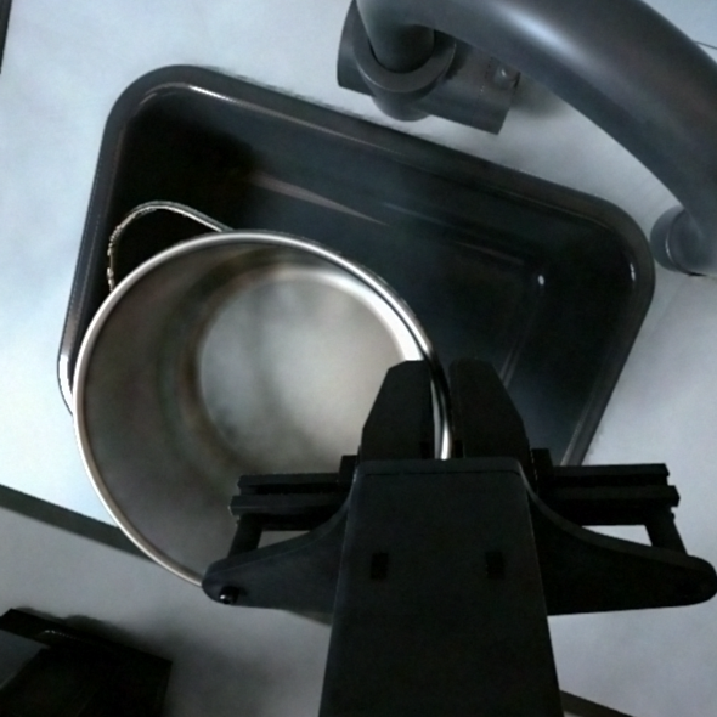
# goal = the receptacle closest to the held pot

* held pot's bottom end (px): x=300, y=382
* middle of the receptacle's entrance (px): x=333, y=337
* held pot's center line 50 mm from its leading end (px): x=258, y=427
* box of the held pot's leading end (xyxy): [186, 263, 419, 493]
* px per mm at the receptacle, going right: 2.3
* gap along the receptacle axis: 26 mm
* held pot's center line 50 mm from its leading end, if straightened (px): x=259, y=425
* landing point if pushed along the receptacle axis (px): x=316, y=367
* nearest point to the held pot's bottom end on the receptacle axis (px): x=320, y=349
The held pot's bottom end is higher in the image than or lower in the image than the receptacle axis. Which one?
lower
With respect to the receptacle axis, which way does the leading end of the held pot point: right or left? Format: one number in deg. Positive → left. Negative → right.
-0.3
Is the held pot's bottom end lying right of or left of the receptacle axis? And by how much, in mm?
left, 8 mm
